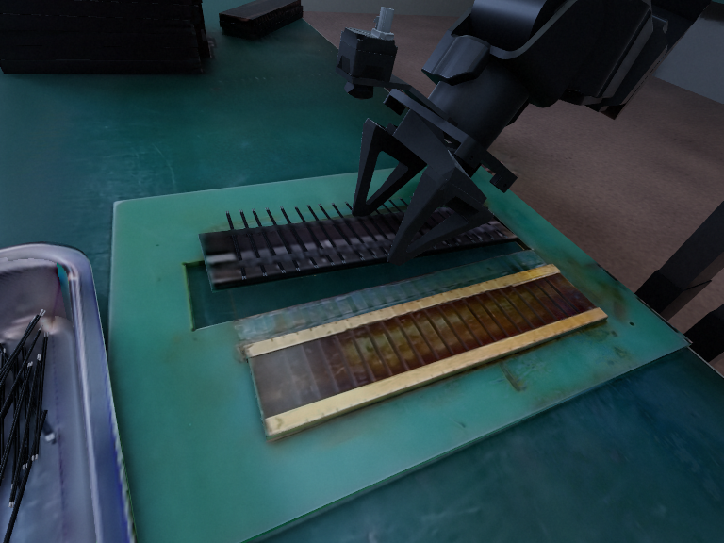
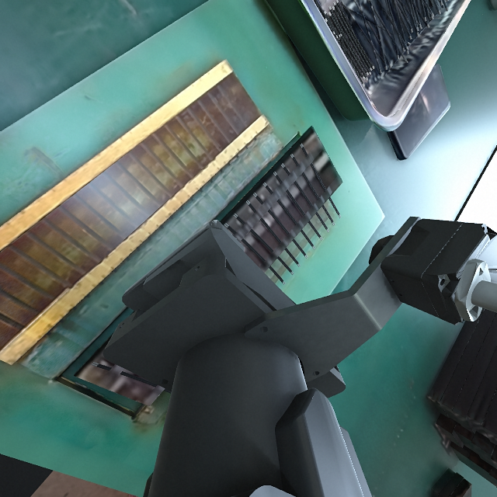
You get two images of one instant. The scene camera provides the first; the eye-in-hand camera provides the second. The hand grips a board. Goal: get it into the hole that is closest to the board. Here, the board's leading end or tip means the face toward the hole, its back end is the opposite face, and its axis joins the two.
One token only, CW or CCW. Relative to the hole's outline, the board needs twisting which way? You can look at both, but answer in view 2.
CW
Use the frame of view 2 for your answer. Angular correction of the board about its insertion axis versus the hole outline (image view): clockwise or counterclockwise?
clockwise
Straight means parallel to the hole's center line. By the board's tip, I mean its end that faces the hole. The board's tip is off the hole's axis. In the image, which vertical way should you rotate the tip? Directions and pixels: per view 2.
Down
